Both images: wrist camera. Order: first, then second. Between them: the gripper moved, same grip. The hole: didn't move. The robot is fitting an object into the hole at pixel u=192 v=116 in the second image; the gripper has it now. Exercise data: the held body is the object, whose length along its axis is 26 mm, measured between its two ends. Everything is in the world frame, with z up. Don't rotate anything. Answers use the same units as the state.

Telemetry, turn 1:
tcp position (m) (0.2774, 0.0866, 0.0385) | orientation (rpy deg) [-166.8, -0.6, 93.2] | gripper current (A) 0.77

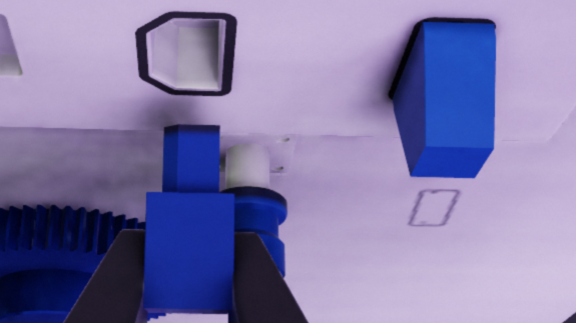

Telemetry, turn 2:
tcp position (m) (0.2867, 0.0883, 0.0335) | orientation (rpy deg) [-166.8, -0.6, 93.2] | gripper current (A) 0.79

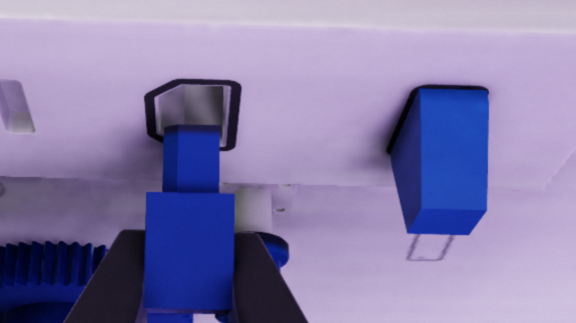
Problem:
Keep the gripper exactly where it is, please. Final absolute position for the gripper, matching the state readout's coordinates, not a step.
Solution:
(0.2867, 0.0883, 0.0335)

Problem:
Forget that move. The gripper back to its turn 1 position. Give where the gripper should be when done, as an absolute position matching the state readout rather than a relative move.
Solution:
(0.2774, 0.0866, 0.0385)

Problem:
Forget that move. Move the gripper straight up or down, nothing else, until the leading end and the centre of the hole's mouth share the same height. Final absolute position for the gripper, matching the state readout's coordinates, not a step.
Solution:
(0.2867, 0.0883, 0.0301)
